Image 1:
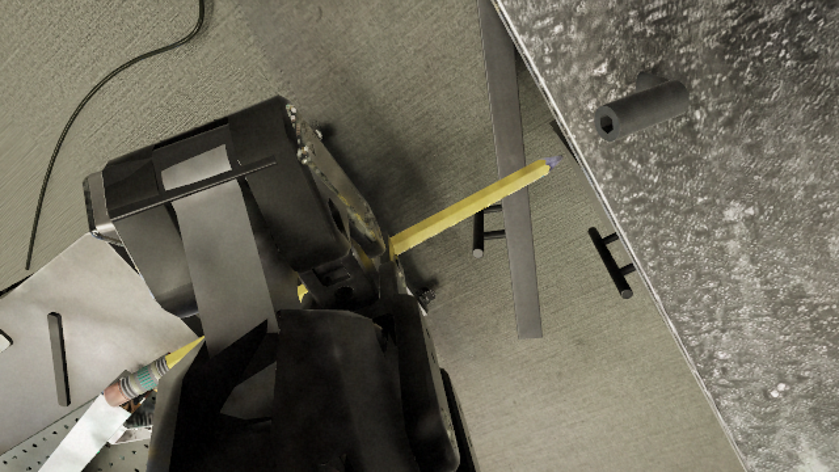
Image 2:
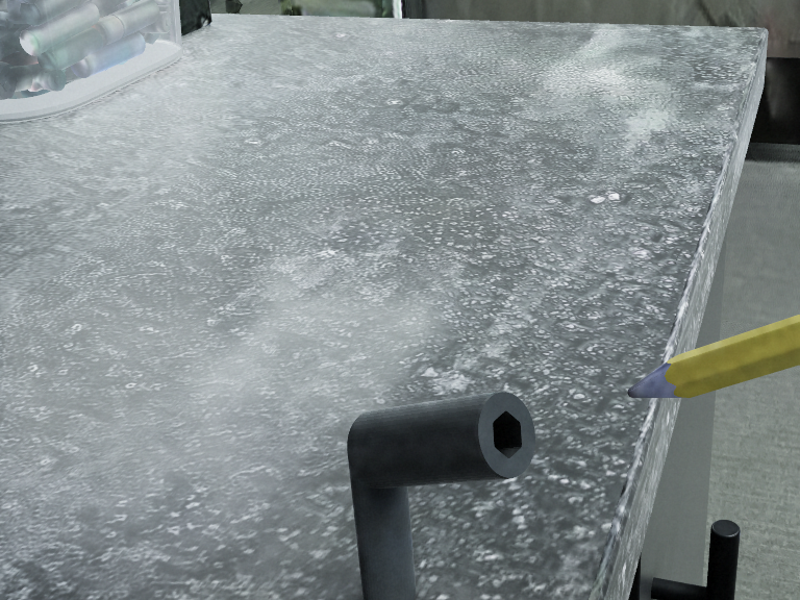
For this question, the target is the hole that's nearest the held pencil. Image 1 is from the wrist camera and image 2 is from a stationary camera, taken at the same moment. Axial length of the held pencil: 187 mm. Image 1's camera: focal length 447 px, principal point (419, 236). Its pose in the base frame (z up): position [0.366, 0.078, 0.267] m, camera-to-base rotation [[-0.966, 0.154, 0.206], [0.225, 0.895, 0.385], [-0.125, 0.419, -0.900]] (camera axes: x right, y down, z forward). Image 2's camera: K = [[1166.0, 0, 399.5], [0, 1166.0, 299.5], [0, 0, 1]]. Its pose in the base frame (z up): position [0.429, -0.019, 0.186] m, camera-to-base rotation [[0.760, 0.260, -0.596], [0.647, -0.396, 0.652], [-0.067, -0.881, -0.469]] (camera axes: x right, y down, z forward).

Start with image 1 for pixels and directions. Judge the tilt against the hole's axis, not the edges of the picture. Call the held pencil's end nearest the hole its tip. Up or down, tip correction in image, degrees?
Down 6°
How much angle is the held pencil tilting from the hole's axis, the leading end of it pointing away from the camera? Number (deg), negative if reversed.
6
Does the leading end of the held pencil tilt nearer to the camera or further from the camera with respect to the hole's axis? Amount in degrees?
6° further
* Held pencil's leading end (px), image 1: (562, 156)
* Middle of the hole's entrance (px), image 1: (606, 123)
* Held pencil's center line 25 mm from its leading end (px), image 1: (516, 181)
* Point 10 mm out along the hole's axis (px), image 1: (587, 131)
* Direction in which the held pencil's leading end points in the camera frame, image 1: [0.85, -0.45, 0.28]
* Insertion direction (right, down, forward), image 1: [0.91, -0.36, 0.18]
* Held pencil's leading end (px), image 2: (629, 393)
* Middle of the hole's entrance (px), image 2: (507, 434)
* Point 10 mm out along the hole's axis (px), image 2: (548, 430)
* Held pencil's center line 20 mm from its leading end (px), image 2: (727, 362)
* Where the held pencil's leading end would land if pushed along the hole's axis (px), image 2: (519, 407)
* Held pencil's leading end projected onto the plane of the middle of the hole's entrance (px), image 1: (611, 137)
